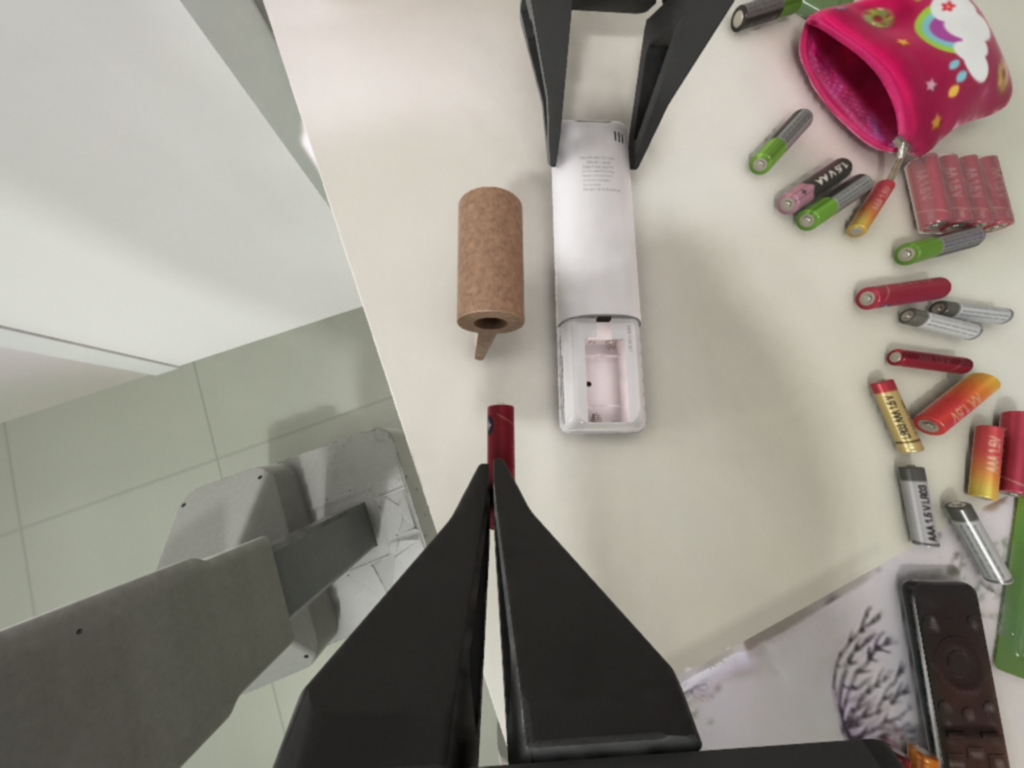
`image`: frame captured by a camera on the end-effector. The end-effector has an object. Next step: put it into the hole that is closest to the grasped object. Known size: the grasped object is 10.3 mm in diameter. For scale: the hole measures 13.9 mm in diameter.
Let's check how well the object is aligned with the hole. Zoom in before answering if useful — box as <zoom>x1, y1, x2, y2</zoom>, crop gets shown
<zoom>340, 250, 610, 520</zoom>
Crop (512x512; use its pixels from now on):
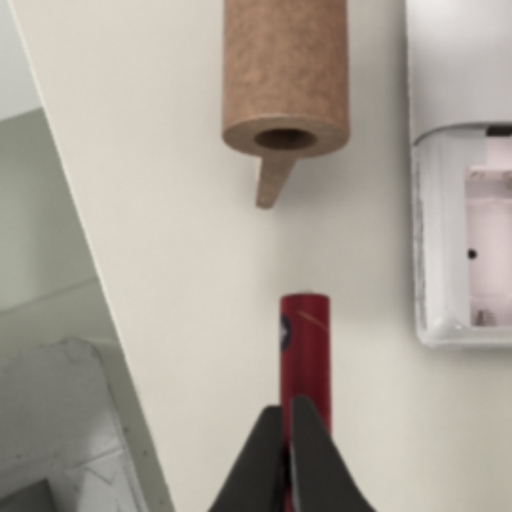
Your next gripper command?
Shift the object 3.7 mm left and 3.9 mm farther from the camera. Then slide it straight in.
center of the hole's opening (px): (286, 139)
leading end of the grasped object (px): (304, 290)
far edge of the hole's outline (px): (286, 150)
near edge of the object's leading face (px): (305, 287)
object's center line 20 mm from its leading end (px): (305, 393)
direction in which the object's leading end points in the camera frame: [-0.01, -0.98, 0.18]
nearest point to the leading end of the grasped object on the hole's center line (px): (286, 292)
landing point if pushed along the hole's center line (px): (303, 133)
